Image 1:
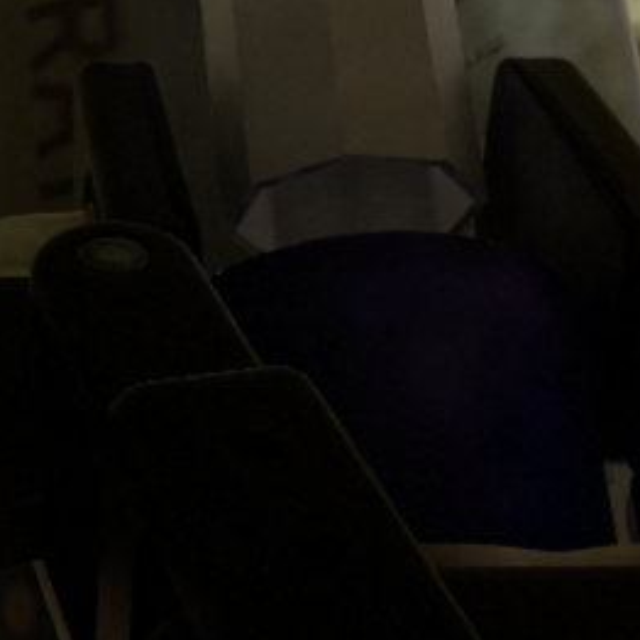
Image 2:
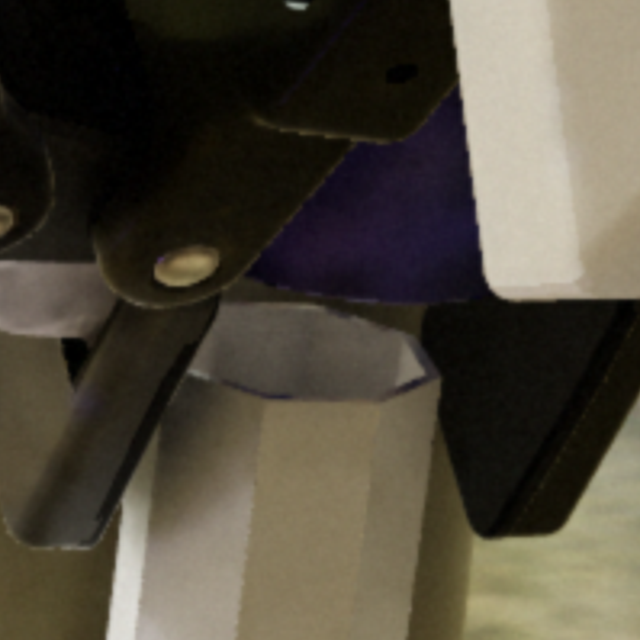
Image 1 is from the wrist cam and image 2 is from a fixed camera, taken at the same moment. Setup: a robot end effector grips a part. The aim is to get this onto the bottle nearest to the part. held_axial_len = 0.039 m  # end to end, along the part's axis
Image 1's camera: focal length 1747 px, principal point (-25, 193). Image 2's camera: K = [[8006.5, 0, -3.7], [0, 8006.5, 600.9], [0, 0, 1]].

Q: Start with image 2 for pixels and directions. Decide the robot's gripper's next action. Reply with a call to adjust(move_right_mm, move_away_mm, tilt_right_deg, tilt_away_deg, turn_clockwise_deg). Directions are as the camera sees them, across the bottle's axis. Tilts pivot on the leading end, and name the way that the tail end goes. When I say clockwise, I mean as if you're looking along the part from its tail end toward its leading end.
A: adjust(-1.6, 1.2, -3, 4, 0)
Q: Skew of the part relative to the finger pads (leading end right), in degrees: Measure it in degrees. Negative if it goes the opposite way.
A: -1
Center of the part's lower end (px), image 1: (361, 332)
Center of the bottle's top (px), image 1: (353, 216)
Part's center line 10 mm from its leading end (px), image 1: (375, 438)
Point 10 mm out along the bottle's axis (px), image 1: (366, 317)
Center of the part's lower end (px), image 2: (331, 212)
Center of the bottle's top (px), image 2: (292, 351)
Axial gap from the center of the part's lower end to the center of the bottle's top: 12.2 mm
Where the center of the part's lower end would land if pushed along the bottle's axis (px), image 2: (313, 358)
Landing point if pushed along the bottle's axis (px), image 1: (345, 207)
